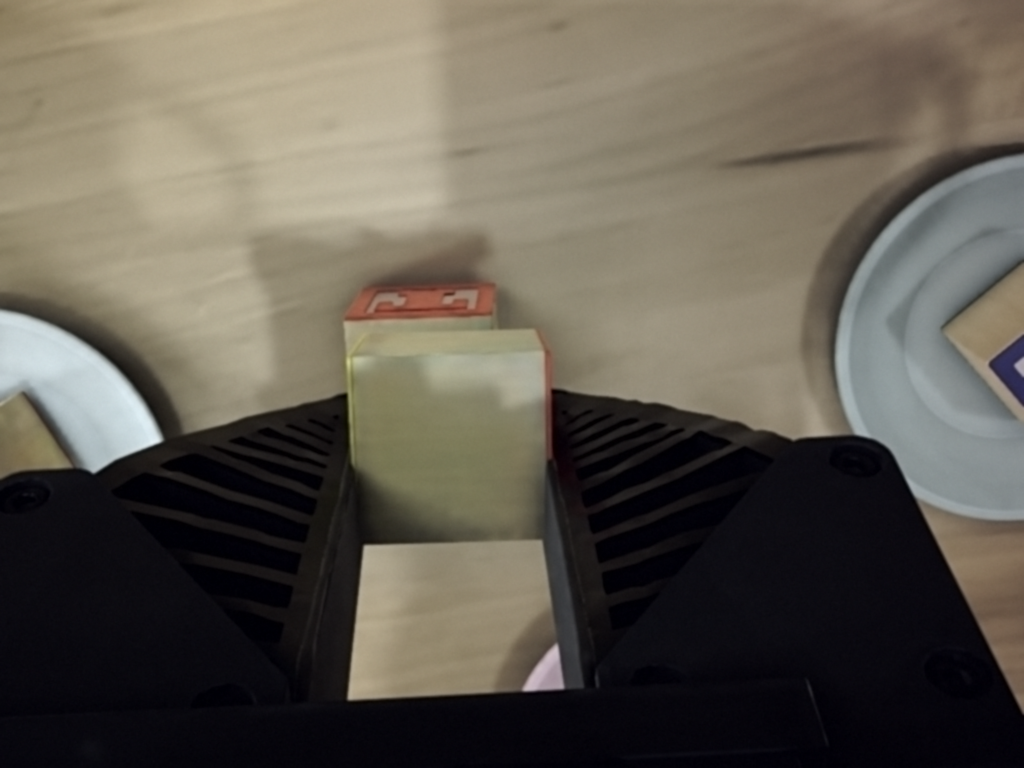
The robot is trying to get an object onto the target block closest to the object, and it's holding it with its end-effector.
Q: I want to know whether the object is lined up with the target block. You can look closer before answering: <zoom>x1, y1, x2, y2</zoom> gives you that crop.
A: <zoom>280, 250, 640, 610</zoom>
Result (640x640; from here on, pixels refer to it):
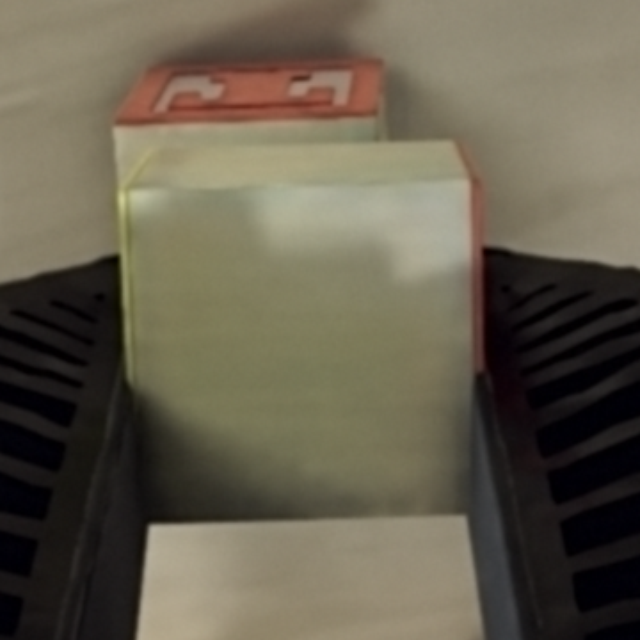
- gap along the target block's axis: 0.029 m
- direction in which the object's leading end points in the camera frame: [-0.03, -0.16, 0.99]
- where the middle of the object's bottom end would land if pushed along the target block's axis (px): (326, 212)
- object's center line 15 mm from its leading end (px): (307, 322)
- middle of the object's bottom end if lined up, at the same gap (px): (227, 330)
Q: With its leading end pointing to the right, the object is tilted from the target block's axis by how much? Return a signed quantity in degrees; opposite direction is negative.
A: -1
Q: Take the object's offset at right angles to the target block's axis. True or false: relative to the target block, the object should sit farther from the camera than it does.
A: True
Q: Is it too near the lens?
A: Yes
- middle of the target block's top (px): (252, 247)
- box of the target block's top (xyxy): [111, 108, 390, 380]
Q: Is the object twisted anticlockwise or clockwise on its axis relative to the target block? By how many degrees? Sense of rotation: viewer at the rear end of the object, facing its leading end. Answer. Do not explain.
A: 1 degree clockwise
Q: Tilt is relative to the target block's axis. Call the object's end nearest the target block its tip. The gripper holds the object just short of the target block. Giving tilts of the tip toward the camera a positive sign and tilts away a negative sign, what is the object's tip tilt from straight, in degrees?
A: -7°
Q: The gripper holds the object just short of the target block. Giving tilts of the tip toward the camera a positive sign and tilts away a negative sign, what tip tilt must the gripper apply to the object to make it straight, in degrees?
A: +7°
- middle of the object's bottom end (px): (310, 291)
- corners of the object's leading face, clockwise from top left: (149, 148), (461, 140), (467, 431), (161, 441)
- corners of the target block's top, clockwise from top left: (111, 118), (378, 108), (390, 371), (132, 380)
